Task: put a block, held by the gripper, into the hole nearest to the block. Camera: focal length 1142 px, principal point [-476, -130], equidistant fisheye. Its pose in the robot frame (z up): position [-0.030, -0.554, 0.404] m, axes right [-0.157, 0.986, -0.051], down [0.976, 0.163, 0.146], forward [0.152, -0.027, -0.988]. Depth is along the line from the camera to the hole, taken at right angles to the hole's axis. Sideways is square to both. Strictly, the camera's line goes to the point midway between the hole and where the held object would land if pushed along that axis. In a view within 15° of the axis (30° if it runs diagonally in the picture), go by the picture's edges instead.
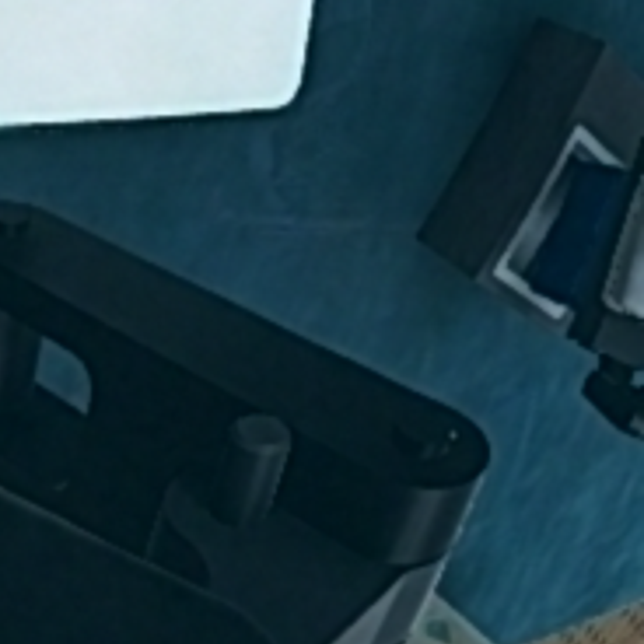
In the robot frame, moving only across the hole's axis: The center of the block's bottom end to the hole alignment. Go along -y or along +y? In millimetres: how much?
Unclear from this view: somewhere between 8.0 mm -y and 6.0 mm +y. A closer look or another angle would help.
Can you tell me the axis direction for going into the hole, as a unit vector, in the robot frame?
[0.00, 0.00, -1.00]
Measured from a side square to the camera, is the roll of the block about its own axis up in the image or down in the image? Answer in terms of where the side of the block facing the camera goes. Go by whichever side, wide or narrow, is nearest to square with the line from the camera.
up
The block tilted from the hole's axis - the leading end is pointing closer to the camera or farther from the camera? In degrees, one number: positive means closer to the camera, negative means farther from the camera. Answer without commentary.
-23
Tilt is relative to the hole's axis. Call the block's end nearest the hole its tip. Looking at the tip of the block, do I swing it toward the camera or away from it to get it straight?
Toward
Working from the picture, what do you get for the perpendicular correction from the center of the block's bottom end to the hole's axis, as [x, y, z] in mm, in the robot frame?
[-1.2, 0.3, 0.0]
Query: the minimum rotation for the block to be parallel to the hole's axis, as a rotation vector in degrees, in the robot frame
[-19, 14, 0]
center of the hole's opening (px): [570, 226]
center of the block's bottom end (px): [596, 246]
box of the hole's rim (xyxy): [504, 138, 629, 307]
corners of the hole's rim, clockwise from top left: [577, 138], [629, 188], [560, 307], [504, 266]
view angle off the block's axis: 36°
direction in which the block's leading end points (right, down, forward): [0.33, 0.16, 0.93]
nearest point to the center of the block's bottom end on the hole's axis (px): [598, 243]
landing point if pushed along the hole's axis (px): [569, 228]
